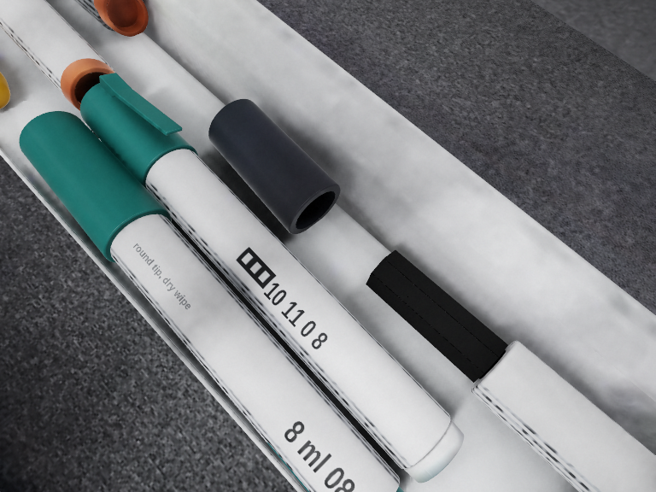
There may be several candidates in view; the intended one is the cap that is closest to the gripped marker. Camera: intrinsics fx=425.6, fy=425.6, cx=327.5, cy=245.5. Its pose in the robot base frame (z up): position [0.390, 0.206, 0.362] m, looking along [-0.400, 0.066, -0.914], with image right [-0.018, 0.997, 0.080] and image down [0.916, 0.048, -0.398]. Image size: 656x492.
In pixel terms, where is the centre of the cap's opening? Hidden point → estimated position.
x=314, y=209
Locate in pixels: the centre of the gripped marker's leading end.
x=382, y=268
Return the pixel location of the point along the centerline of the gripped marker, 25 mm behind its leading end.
x=451, y=328
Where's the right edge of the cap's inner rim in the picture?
x=333, y=191
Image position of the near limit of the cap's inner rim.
x=308, y=203
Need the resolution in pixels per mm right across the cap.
3.4
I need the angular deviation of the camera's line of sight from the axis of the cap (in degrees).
70.7
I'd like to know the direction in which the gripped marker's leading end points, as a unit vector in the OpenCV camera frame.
[-0.69, -0.63, 0.35]
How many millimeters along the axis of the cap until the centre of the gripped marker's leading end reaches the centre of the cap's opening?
25.5 mm
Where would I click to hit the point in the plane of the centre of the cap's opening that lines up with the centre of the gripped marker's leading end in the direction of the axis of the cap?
x=324, y=207
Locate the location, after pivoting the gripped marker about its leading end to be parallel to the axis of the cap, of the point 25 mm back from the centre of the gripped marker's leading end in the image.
x=445, y=334
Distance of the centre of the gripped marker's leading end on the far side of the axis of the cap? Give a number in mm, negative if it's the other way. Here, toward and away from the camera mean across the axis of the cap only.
4.3
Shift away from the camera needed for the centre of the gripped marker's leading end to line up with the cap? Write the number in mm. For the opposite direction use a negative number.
-4.3
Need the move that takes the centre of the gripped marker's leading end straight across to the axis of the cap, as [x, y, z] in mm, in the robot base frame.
[2.7, -2.9, 3.1]
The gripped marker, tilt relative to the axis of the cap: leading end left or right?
Left
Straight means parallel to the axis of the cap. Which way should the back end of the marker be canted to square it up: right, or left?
It should be canted left.
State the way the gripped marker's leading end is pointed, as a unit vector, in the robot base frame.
[-0.71, -0.70, -0.13]
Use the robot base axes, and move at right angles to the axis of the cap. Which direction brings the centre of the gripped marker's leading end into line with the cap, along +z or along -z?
+z
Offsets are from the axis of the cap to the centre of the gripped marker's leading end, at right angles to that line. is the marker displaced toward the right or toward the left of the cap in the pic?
toward the right
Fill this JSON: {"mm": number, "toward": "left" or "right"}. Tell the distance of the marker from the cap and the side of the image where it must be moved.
{"mm": 2.5, "toward": "left"}
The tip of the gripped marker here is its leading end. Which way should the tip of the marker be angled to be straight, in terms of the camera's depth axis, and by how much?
Toward the camera, 5.9°
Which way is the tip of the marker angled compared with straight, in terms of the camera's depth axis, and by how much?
Away from the camera, 5.9°
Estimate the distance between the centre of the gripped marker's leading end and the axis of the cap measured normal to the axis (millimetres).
5.0
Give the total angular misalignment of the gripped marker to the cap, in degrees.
7.7
